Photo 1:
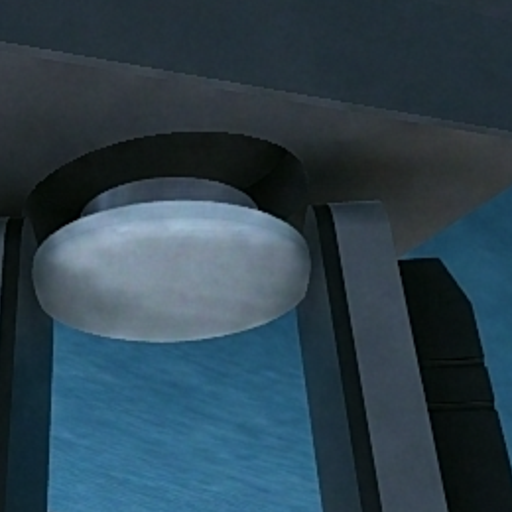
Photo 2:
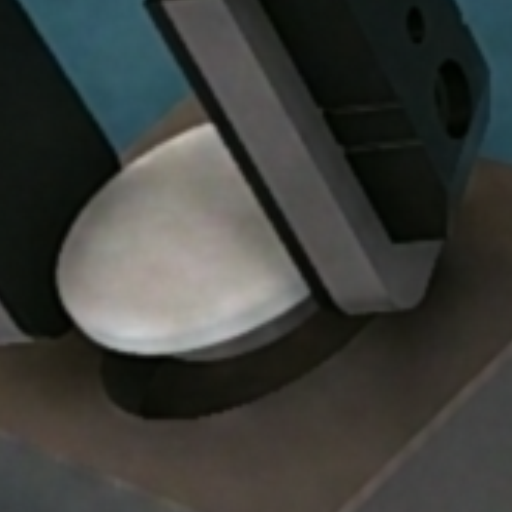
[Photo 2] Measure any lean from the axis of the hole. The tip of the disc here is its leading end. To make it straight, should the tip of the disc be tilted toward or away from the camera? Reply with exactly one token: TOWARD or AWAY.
TOWARD
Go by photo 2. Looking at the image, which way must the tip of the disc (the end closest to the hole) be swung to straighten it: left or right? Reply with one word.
right
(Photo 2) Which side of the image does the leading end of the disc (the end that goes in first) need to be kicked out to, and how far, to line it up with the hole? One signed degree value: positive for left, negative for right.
-3°
